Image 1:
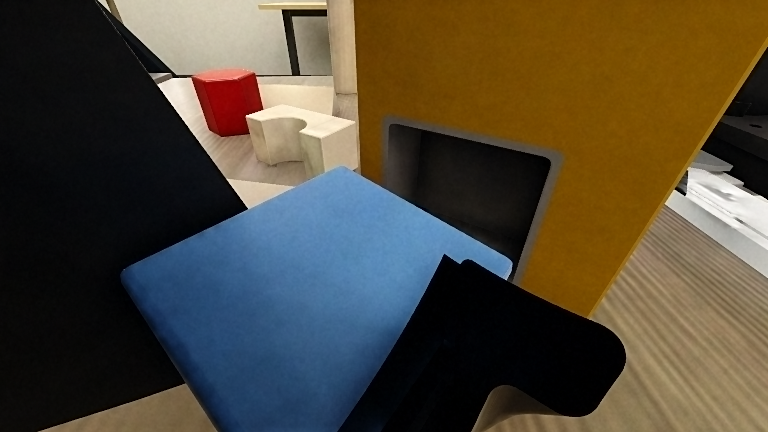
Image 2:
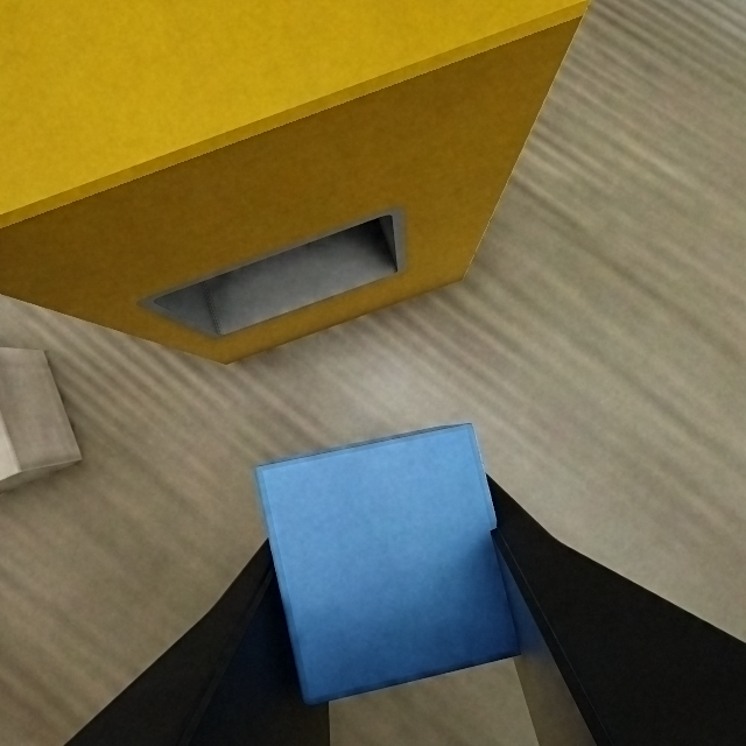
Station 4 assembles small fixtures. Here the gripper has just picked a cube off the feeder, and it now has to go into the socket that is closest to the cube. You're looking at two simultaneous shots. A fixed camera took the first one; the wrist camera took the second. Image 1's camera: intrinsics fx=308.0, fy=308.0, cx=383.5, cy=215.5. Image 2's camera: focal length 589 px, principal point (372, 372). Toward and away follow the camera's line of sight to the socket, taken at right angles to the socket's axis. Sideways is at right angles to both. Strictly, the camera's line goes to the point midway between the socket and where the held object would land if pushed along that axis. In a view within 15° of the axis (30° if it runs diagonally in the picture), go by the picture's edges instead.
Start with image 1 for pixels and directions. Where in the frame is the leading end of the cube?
(402, 271)
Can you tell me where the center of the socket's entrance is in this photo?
(451, 205)
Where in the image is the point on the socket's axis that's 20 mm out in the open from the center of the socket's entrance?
(411, 254)
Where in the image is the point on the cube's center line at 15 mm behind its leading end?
(333, 332)
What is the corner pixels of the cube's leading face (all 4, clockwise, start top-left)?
(339, 161), (521, 263), (460, 373), (339, 275)
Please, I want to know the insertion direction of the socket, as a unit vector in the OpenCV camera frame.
[0.53, -0.50, 0.69]
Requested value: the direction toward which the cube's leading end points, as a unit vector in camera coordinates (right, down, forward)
[0.65, -0.44, 0.62]
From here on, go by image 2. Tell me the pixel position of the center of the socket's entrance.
(294, 284)
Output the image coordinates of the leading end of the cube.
(362, 442)
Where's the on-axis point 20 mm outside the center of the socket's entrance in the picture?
(334, 399)
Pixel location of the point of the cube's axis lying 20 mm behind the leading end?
(388, 574)
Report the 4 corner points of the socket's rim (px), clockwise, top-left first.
(147, 301), (396, 210), (397, 272), (221, 335)
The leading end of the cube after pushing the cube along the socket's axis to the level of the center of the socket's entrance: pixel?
(303, 274)
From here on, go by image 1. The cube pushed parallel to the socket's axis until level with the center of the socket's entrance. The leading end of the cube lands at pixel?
(462, 195)
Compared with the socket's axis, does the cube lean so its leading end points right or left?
right
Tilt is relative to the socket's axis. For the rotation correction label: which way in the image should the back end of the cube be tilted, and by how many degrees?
Right, 8°
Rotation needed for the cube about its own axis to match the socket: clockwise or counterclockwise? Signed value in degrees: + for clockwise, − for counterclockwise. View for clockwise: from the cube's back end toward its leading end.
-6
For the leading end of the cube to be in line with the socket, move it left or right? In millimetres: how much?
0.5 mm left
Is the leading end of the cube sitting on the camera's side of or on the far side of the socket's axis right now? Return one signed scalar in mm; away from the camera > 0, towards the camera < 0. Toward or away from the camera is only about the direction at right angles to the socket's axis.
-4.3
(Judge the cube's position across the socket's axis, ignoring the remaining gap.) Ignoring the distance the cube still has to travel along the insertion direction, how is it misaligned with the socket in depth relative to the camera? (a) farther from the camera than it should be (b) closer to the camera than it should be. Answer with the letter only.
b
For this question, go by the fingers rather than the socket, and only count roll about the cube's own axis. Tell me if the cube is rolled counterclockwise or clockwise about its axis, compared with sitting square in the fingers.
clockwise
